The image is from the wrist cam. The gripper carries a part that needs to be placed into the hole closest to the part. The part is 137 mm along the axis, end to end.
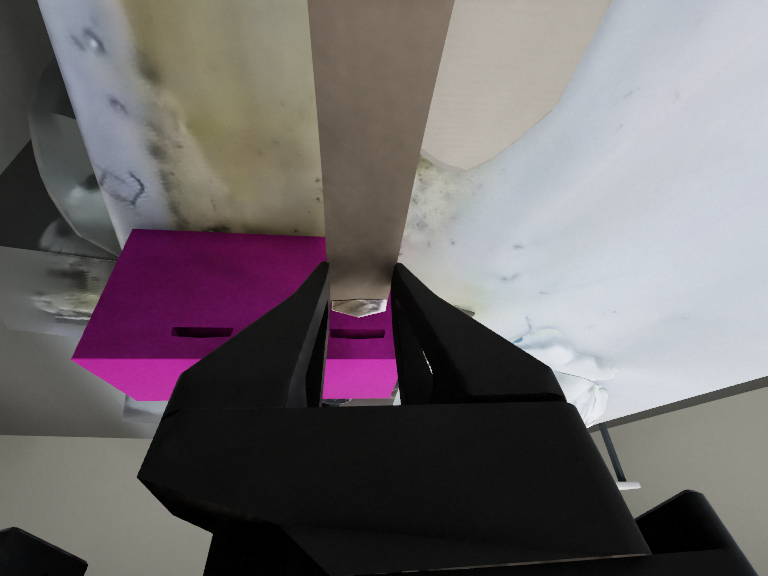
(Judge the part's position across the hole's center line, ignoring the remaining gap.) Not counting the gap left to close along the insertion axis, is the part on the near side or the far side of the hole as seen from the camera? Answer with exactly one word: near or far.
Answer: far

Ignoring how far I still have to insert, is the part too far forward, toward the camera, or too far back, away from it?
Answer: It's too far back.

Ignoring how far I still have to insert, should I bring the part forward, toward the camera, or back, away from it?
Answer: I should bring it forward.

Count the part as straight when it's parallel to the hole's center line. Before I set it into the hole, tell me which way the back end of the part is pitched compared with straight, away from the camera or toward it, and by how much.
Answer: Toward the camera by 3.1°
